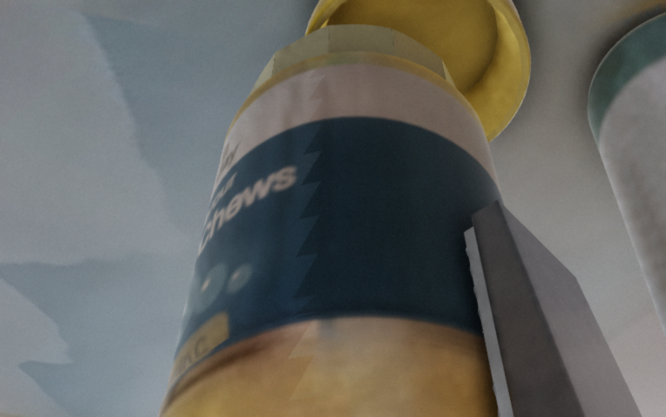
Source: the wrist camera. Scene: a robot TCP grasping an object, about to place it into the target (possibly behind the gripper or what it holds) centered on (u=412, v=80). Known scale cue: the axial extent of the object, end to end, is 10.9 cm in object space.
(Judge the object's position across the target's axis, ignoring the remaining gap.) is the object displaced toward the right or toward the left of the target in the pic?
toward the left
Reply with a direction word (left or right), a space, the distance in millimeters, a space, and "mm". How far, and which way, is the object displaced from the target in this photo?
left 14.9 mm
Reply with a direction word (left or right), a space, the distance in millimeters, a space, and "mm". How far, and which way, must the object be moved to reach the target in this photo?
right 14.9 mm
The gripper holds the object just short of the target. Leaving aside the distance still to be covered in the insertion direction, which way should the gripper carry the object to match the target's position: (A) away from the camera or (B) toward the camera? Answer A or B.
B
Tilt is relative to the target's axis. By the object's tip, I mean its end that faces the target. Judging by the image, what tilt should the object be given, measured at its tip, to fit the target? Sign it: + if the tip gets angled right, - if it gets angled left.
3°
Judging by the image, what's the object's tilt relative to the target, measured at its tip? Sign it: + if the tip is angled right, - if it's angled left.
-3°
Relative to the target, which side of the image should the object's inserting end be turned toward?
Right
